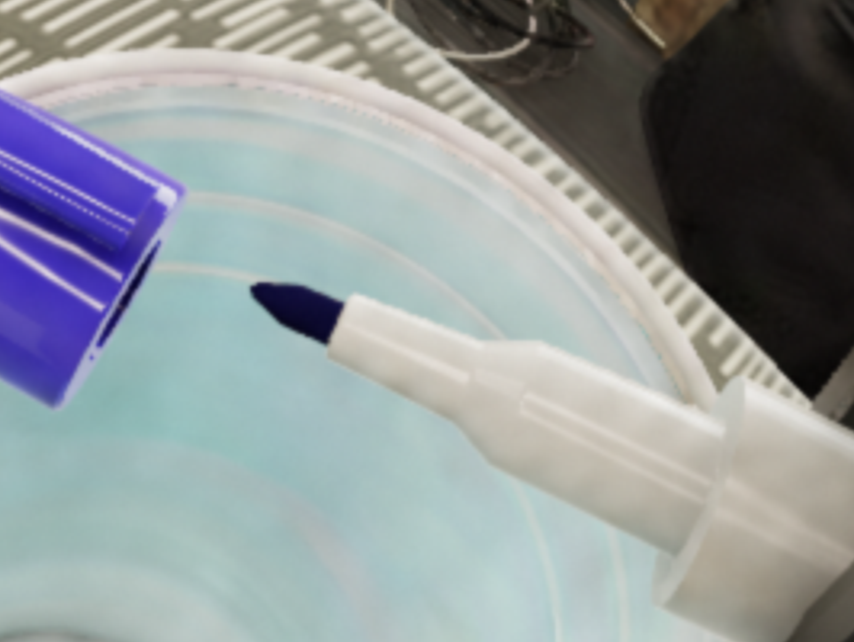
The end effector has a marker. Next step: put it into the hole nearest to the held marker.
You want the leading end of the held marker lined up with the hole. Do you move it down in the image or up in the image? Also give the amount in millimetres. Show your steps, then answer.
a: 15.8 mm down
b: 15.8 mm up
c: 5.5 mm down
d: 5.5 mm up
Leading end at (249, 287), hole at (124, 296)
Gap along the axis ≈ 8.3 mm
Pushed straight in, it lands at (156, 235)
Its miss has a component of 69.2 px up in the image
Scale that way ≈ 12.59 px/mm
Offset = 69.2 / 12.59 = 5.5 mm
So: c

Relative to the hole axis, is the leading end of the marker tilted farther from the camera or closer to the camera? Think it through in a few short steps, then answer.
If it were straight, the marker would be seen about 90° from end-on
It's seen about 82° from end-on
Its tail end leans 90 - 82 = 8° closer to the camera, so its leading end points farther from the camera
So: Farther

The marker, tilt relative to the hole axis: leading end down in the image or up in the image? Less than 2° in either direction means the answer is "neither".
Down
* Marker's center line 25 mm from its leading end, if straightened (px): (521, 447)
